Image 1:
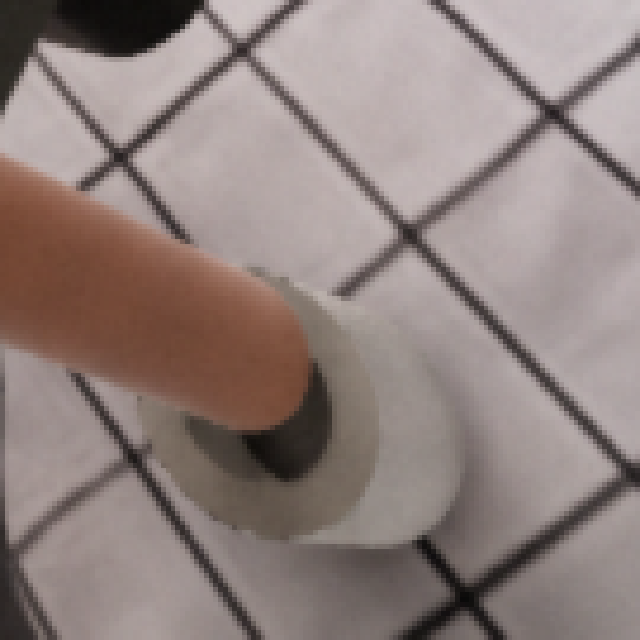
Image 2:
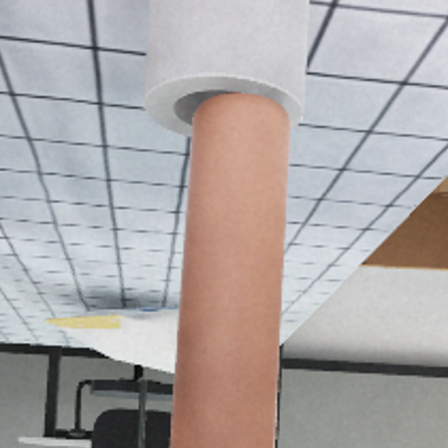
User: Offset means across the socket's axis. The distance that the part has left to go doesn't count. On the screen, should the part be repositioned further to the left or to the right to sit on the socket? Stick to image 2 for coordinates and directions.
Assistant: It should be repositioned further to the left.
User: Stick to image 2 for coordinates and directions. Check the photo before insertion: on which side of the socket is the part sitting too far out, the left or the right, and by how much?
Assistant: The right, 5 mm
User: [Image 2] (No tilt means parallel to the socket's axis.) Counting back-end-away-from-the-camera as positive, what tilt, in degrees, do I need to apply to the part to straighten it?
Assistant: 6 degrees
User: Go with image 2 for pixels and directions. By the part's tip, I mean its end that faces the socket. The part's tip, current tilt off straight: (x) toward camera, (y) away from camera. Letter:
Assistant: y
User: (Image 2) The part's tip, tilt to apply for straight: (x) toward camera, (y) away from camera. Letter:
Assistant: x
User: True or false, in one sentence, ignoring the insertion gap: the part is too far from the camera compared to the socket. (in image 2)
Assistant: False, it is not too far from the camera.
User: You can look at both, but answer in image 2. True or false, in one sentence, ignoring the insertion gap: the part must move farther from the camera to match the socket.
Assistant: True, it must move farther from the camera.
